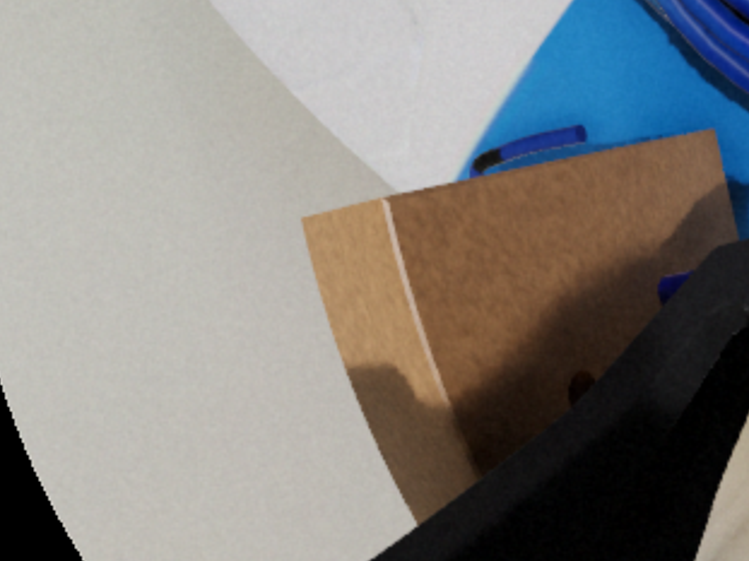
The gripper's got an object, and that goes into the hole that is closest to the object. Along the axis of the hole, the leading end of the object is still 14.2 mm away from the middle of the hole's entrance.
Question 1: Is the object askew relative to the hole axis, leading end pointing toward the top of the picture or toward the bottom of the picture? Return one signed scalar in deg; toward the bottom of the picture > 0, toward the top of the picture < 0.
3
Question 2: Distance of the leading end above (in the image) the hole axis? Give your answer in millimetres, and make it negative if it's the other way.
16.8
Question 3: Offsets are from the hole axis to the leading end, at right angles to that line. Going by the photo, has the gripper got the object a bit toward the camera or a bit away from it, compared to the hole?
A bit away from the camera, 5.4 mm.
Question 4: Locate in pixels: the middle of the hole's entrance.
(583, 393)
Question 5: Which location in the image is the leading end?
(668, 293)
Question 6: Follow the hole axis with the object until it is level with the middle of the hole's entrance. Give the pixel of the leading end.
(599, 298)
